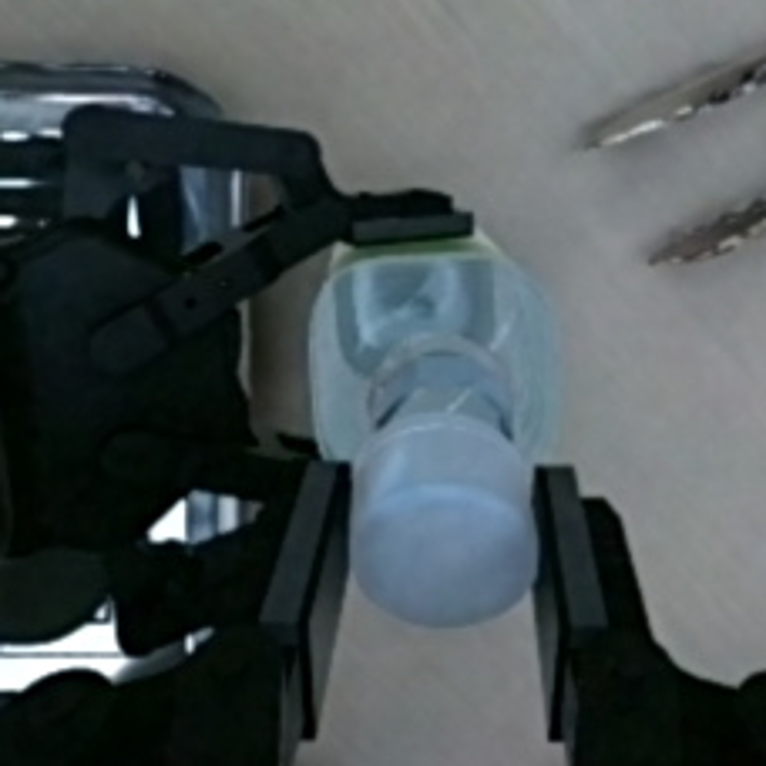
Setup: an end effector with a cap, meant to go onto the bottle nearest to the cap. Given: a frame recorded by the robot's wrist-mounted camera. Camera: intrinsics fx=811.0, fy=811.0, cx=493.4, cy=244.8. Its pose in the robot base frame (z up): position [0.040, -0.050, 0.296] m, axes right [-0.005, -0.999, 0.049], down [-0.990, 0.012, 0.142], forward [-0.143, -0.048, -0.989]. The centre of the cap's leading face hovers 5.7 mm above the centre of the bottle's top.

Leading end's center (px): (439, 481)
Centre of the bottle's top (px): (445, 445)
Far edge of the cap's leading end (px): (437, 546)
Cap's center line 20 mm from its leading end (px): (434, 566)
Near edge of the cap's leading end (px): (441, 410)
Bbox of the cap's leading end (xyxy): [352, 411, 525, 545]
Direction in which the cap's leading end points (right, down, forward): [-0.02, -0.43, 0.90]
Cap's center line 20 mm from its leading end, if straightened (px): (437, 534)
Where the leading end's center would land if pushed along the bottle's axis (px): (439, 468)

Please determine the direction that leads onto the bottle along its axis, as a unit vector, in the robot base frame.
[0.00, 0.00, -1.00]

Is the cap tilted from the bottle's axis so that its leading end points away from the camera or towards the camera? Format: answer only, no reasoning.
Towards

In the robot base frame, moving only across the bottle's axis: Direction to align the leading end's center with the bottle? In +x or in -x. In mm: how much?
+x, 5 mm

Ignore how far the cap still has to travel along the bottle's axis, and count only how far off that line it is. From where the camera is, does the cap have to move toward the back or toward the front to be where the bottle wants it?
front

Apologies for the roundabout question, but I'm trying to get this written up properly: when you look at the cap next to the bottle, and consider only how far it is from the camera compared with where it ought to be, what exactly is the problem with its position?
It's too far from the camera

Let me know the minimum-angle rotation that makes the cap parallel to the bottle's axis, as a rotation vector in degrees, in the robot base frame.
[1, 17, 0]
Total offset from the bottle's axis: 5 mm
